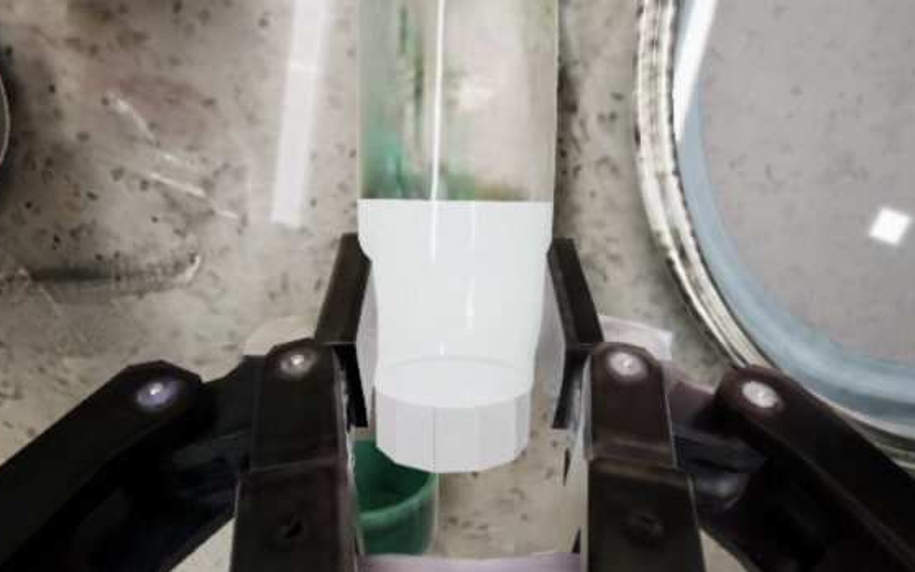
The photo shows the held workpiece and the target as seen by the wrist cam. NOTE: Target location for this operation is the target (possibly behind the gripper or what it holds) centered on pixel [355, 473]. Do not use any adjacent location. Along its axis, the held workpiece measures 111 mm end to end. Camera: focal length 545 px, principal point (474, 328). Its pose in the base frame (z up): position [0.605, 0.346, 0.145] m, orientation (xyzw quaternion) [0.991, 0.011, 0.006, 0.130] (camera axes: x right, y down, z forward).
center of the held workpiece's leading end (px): (452, 436)
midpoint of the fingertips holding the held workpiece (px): (457, 270)
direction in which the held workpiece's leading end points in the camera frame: [-0.01, 0.97, 0.24]
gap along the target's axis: 0.0124 m
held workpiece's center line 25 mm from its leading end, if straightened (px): (454, 334)
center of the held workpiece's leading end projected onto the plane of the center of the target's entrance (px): (452, 483)
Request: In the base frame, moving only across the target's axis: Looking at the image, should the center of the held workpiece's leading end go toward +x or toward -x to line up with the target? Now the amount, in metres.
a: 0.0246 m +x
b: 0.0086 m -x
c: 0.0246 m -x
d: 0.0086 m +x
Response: c
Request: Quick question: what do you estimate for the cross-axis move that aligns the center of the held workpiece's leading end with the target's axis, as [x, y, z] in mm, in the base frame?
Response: [-24.6, -0.2, -4.3]
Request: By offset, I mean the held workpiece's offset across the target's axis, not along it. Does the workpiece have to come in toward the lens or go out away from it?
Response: out
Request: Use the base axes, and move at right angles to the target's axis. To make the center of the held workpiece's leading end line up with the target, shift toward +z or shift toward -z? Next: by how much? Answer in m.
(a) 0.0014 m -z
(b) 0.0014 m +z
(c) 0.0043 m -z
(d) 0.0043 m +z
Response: c
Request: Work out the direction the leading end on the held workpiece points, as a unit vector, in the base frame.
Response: [0.01, -1.00, 0.02]
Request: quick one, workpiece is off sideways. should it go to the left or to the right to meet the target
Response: to the left
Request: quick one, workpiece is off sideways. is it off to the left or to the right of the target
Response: to the right
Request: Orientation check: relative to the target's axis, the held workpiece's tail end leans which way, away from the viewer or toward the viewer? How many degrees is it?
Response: 1° toward
